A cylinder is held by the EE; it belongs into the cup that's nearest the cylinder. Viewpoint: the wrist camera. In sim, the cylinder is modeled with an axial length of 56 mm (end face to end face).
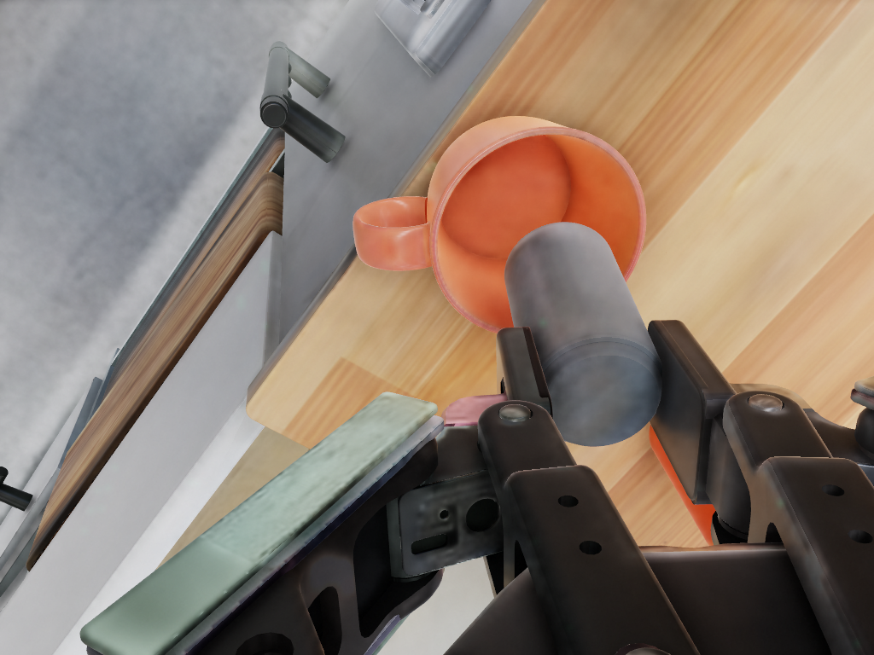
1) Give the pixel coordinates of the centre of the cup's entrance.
(540, 239)

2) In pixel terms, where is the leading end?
(558, 271)

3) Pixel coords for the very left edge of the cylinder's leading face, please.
(504, 270)

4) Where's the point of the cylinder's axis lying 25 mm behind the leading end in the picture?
(575, 322)

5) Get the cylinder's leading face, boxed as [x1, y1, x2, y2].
[504, 220, 613, 317]

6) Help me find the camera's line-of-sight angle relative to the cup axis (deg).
27

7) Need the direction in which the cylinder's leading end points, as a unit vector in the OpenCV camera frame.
[-0.02, -0.53, 0.84]

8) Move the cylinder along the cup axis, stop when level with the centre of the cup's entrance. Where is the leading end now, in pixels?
(550, 260)

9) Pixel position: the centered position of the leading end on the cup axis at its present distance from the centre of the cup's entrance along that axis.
(548, 249)

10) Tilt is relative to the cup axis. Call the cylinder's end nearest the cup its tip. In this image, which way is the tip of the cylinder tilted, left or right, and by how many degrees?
Right, 8 degrees

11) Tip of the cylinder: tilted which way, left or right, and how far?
8° to the right

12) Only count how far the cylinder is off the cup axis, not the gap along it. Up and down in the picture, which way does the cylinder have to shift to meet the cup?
Up

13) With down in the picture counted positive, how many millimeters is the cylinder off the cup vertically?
6.1 mm

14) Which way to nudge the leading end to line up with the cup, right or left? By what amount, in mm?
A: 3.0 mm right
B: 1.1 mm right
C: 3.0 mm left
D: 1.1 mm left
C

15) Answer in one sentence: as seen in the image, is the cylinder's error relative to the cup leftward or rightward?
Its error is rightward.

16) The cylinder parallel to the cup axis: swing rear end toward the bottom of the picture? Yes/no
No

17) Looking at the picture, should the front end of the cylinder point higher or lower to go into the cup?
lower
